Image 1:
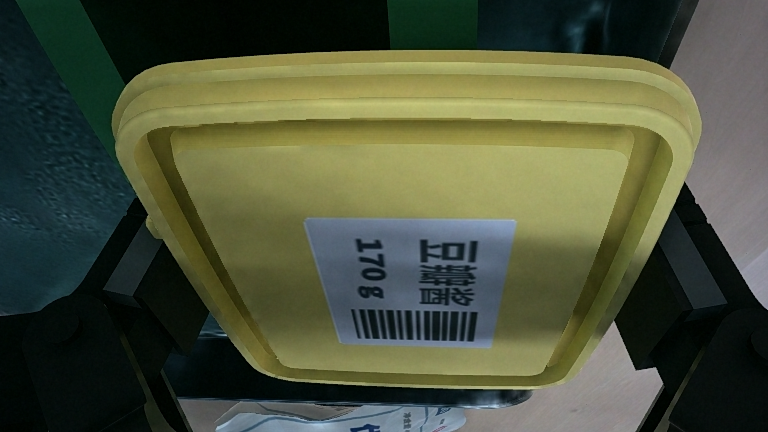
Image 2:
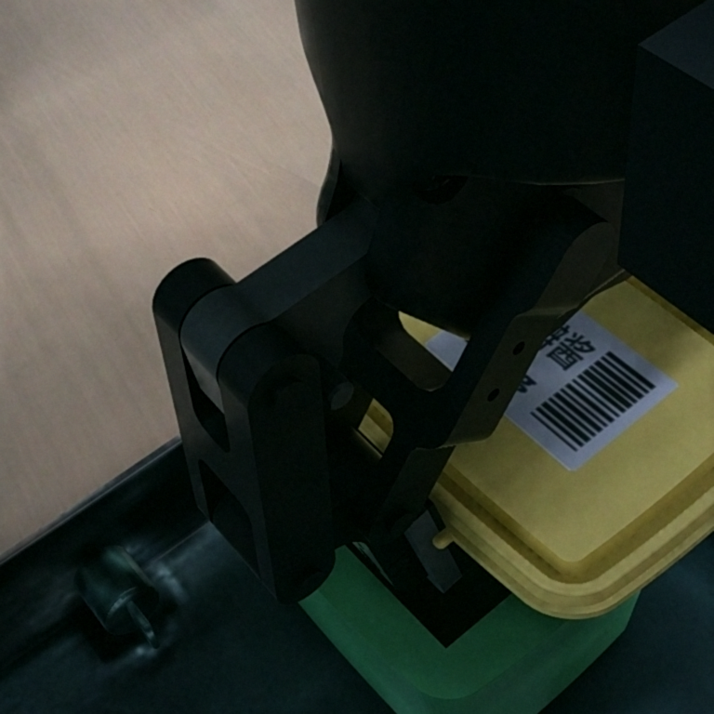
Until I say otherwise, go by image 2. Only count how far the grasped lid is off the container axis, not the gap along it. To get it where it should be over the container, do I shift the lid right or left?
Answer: left

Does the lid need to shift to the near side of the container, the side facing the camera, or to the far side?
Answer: near

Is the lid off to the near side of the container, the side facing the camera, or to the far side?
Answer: far
